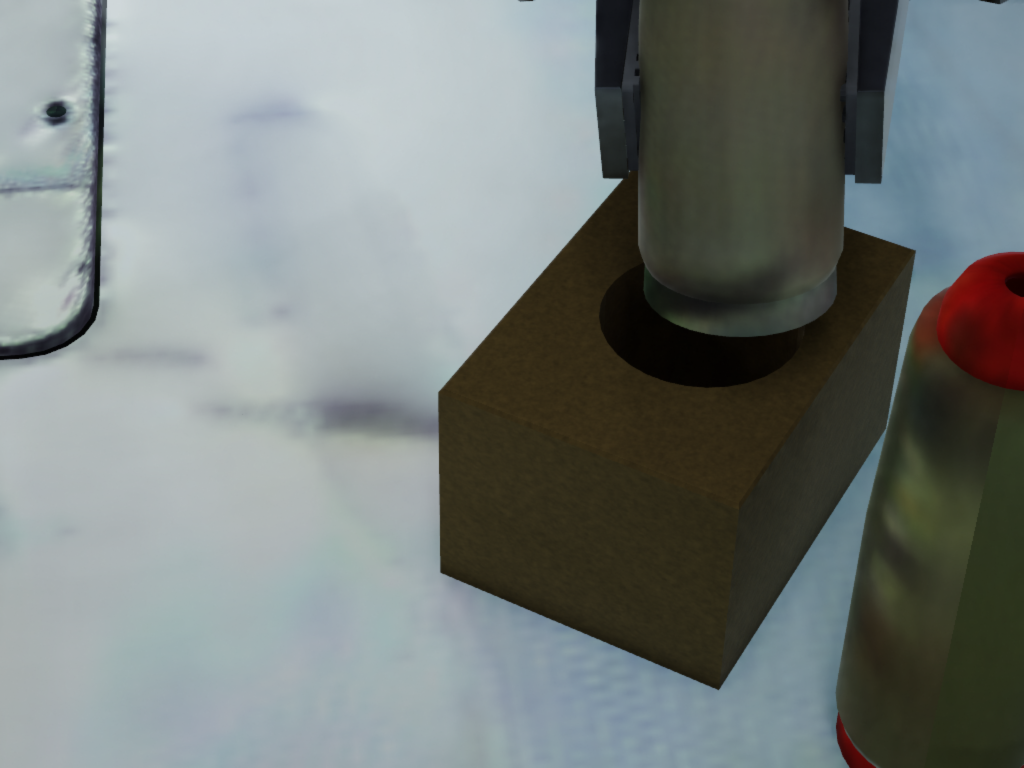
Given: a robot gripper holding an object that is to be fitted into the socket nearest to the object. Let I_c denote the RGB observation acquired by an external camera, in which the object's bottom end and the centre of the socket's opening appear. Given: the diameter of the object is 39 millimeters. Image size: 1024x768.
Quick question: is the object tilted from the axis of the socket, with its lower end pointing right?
Yes

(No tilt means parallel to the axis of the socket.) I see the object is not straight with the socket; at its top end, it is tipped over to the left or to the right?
It is tipped to the left.

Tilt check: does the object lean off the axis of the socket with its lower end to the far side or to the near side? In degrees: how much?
Near side, 9°

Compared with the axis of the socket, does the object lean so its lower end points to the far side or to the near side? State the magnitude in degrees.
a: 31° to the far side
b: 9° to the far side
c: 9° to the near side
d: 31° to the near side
c

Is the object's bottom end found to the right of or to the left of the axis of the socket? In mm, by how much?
Right, 6.8 mm

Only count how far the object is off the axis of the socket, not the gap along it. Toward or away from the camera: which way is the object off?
Toward the camera

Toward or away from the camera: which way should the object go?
Away from the camera
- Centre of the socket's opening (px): (701, 318)
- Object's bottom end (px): (740, 287)
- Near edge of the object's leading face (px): (734, 337)
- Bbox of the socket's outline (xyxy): [599, 254, 804, 387]
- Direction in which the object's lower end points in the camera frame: [0.04, 0.84, 0.53]
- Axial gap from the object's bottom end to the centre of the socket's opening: 11.4 mm
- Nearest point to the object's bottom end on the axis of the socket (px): (705, 273)
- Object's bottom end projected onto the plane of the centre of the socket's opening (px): (735, 331)
